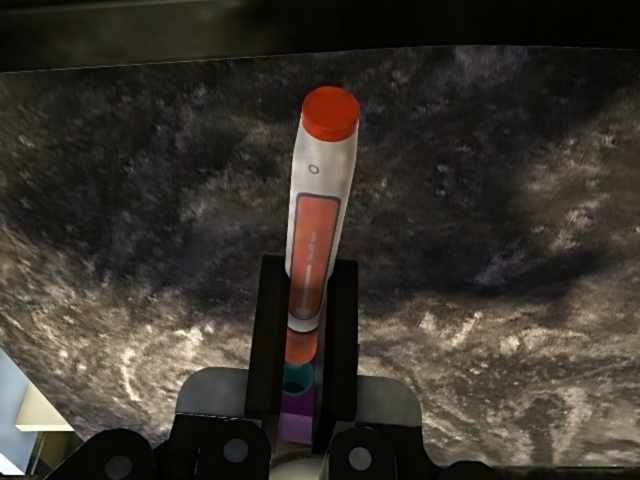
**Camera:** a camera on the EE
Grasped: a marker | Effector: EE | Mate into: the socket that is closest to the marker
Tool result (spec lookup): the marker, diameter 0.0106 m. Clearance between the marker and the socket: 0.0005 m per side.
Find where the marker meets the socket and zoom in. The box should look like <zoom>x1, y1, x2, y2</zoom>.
<zoom>200, 270, 380, 450</zoom>
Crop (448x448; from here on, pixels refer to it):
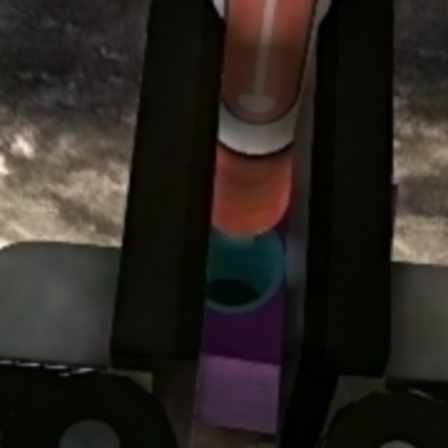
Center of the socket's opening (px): (232, 261)
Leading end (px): (243, 192)
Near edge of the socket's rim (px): (227, 305)
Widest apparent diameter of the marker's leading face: 93 px
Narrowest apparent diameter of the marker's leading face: 88 px
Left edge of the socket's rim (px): (187, 255)
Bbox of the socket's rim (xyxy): [187, 217, 278, 306]
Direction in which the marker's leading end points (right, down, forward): [-0.08, 0.49, 0.87]
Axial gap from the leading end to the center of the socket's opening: 31 mm
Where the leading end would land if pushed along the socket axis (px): (232, 276)
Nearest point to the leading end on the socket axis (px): (243, 174)
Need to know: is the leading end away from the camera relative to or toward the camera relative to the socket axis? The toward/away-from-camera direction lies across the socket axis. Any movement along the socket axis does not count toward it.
Toward
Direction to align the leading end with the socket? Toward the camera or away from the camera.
Away
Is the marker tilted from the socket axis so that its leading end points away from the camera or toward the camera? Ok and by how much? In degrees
Toward, 1°
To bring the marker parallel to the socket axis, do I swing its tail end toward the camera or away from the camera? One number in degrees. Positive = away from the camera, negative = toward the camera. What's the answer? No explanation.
-1
